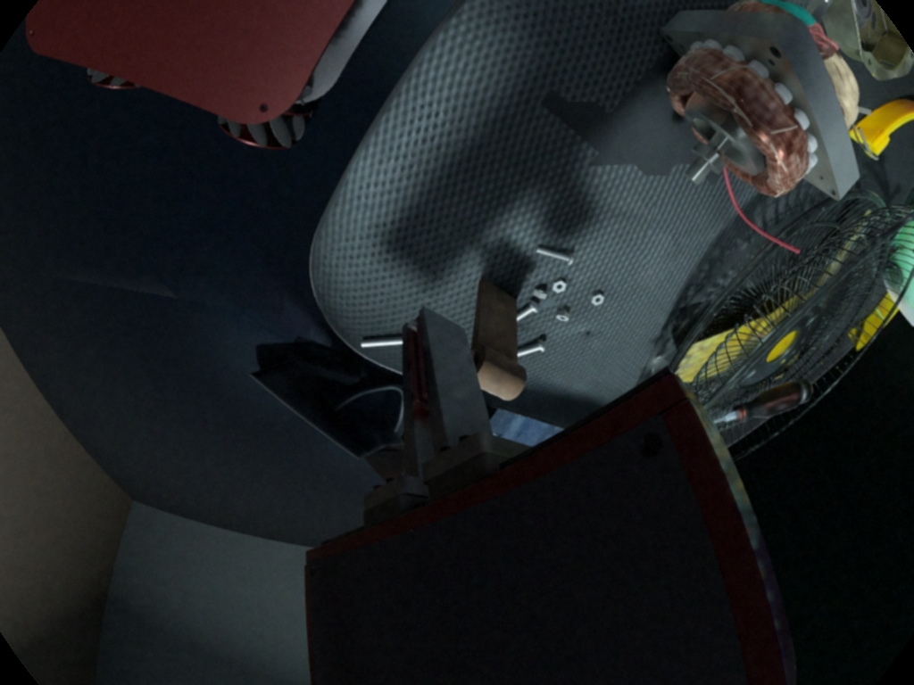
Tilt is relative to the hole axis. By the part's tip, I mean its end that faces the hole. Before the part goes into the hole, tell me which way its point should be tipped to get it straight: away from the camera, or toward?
Toward
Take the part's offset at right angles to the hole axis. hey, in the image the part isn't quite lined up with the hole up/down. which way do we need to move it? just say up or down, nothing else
down
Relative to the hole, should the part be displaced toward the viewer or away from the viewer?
Toward the viewer
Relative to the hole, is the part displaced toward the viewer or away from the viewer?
Away from the viewer
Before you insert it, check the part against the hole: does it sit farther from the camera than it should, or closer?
Farther
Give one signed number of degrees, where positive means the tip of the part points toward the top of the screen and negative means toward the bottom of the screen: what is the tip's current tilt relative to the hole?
-3.3
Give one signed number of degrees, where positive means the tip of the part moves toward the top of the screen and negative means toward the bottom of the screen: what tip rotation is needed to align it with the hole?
3.3
